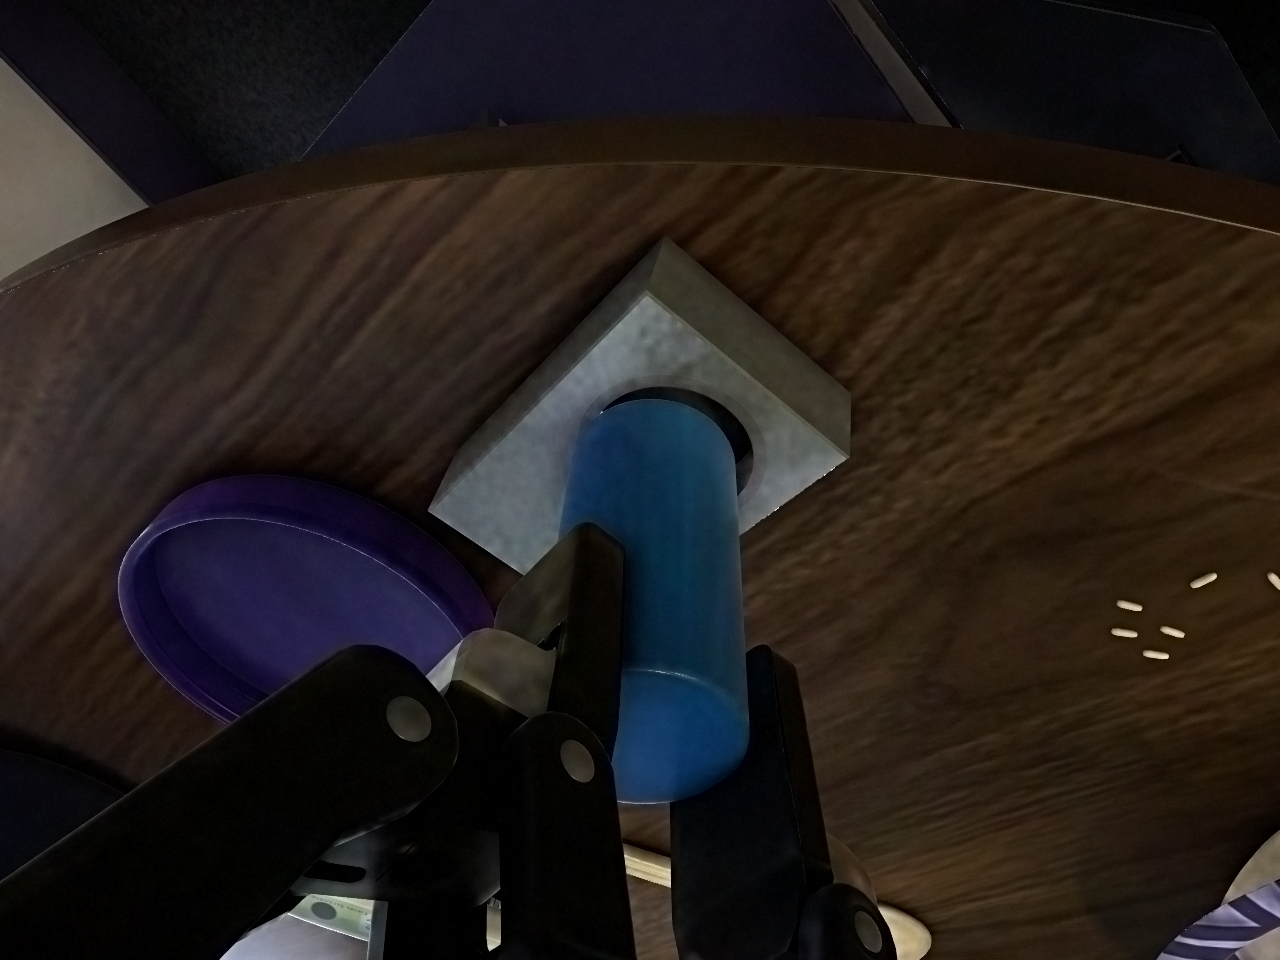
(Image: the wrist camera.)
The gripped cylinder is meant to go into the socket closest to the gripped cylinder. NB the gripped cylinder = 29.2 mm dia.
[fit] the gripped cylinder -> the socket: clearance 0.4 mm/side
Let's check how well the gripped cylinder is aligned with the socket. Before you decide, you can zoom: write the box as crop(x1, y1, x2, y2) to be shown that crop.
crop(430, 250, 970, 790)
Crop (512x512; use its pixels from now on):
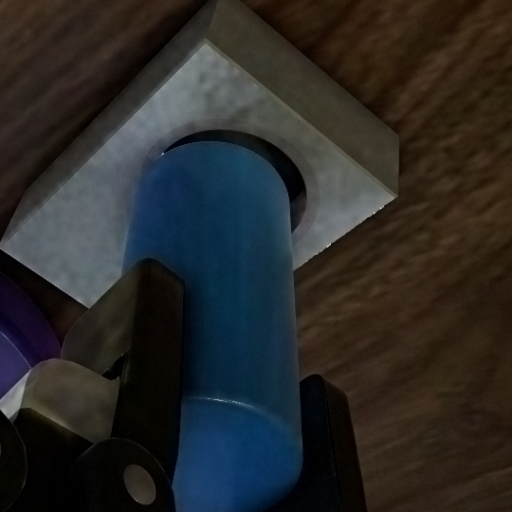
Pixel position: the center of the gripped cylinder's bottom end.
(211, 203)
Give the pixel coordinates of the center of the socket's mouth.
(228, 194)
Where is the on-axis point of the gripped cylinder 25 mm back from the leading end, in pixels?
(206, 294)
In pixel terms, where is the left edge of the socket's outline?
(152, 175)
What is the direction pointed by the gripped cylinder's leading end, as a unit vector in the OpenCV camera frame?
[0.04, -0.61, 0.79]
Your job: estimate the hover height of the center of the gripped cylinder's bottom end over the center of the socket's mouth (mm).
3.9
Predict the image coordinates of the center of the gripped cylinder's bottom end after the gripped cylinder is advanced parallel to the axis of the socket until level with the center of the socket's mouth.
(214, 191)
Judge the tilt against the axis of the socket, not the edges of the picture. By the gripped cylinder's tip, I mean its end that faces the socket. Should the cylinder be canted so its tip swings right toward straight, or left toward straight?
Right
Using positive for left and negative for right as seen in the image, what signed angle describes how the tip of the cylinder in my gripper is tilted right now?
7°
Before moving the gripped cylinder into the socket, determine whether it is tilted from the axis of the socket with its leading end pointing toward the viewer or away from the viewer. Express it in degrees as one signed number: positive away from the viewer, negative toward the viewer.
+4
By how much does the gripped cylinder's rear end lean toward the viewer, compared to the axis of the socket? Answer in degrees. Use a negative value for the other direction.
+4
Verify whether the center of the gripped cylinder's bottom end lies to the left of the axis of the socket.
yes
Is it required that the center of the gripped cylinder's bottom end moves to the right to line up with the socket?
yes
